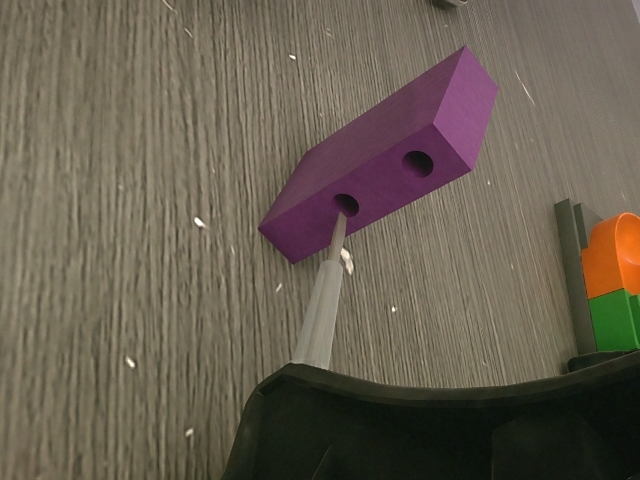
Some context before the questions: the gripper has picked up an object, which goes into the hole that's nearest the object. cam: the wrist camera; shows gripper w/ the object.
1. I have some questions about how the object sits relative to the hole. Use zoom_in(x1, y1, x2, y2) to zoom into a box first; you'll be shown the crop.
zoom_in(280, 160, 400, 280)
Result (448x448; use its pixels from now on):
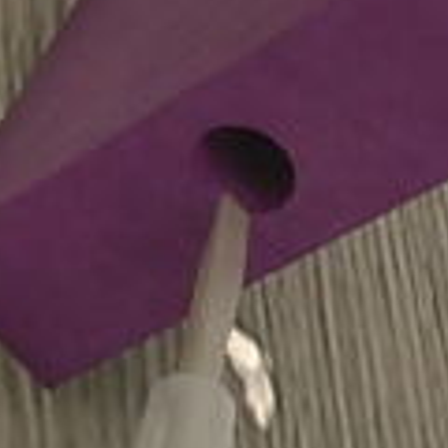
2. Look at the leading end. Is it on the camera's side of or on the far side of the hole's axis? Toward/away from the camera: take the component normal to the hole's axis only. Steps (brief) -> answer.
Leading end at [236, 206], hole at [243, 170]
Gap along the axis ≈ 2.1 mm
Pushed straight in, it lands at [244, 190]
Its miss has a component of 17.2 px away from the camera
Scale that way ≈ 9.57 px/mm
Offset = 17.2 / 9.57 = 1.8 mm
Answer: far side
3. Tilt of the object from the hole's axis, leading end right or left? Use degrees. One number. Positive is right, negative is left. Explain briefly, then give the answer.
Leading end at [236, 206]
20 mm back along its center line: [199, 374]
If it were straight, that would be at [152, 372]
The difference has a component of 42.4 px right
At about 13.86 px/mm, that's 42.4 / 13.86 = 3.1 mm
Its rear end leans asin(3.1 / 20) = 9° that way, so its leading end points left
Answer: -9
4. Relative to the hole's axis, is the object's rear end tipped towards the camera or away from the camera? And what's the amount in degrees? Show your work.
Leading end at [236, 206]
20 mm back along its center line: [199, 374]
If it were straight, that would be at [152, 372]
The difference has a component of 16.7 px towards the camera
At about 9.6 px/mm, that's 16.7 / 9.6 = 1.7 mm
Its rear end leans asin(1.7 / 20) = 5° that way, so its leading end points away from the camera
Answer: towards, 5 degrees
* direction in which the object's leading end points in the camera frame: [0.16, -0.63, 0.76]
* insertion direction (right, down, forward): [0.33, -0.63, 0.71]
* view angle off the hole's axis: 42 degrees
